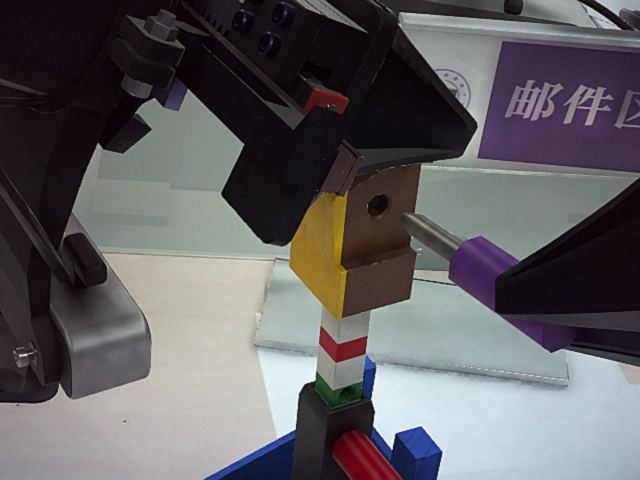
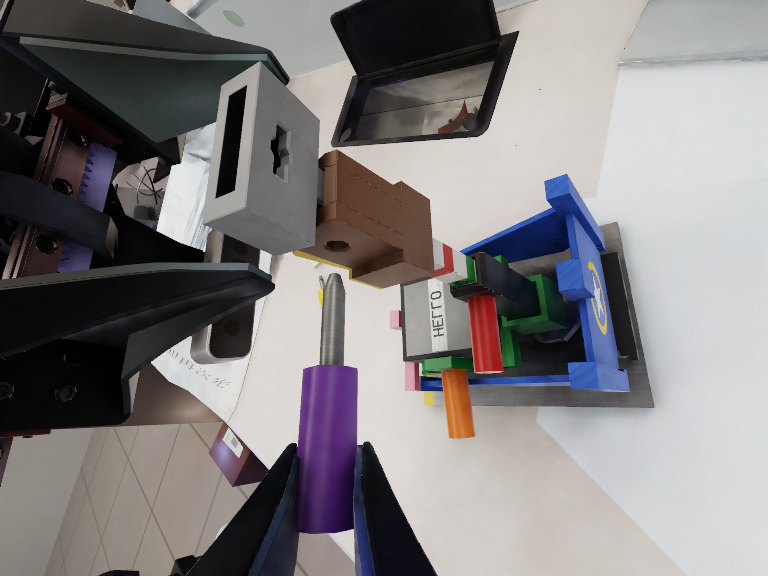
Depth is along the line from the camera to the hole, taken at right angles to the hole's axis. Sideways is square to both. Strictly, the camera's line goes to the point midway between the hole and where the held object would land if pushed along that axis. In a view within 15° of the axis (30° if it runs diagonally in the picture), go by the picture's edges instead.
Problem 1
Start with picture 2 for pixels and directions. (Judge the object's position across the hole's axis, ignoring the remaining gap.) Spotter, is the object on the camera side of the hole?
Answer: Yes
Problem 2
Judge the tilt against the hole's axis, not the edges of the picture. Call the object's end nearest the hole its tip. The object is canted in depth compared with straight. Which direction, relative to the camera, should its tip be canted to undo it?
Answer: Toward the camera
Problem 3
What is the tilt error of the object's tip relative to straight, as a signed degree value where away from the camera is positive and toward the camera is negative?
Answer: +6°
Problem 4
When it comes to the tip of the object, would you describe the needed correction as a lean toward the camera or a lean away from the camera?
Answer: Toward
